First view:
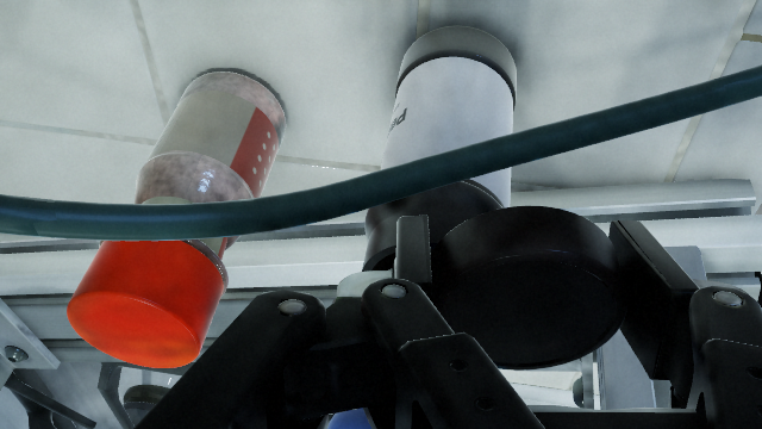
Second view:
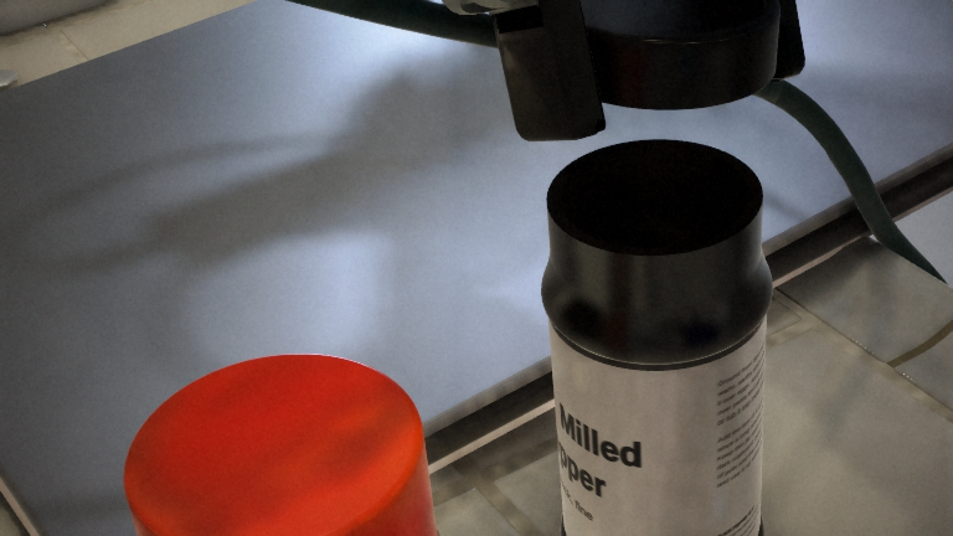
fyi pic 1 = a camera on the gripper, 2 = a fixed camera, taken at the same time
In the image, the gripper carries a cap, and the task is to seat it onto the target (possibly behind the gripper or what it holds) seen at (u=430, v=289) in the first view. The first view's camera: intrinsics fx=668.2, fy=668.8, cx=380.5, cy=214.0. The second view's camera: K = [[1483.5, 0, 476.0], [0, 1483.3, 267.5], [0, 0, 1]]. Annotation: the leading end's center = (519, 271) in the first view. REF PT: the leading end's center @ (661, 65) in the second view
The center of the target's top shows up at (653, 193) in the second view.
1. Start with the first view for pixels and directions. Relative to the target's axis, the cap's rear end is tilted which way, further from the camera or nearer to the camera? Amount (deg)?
Nearer, 2 deg
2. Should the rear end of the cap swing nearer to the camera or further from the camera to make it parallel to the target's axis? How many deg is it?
Further, 2 deg
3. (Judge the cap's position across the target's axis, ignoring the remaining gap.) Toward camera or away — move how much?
23.1 mm away from the camera.
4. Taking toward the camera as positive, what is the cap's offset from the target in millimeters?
23.1 mm
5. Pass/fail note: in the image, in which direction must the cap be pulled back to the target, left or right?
Left
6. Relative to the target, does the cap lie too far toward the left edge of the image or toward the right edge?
It lies too far toward the right edge.
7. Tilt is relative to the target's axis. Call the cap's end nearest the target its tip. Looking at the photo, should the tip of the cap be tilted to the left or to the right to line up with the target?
To the right.
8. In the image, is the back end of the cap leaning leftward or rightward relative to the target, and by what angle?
Rightward, 6°
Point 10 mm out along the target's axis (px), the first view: (426, 318)
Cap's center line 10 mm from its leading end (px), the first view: (524, 304)
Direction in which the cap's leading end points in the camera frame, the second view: [0.02, 0.87, 0.50]
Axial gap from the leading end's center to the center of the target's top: 9.6 mm
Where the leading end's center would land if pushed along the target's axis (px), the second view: (661, 108)
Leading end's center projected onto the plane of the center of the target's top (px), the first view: (520, 241)
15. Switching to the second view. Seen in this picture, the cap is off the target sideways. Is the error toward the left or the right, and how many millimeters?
Toward the right, 1.7 mm
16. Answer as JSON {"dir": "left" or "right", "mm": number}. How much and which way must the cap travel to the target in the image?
{"dir": "left", "mm": 1.7}
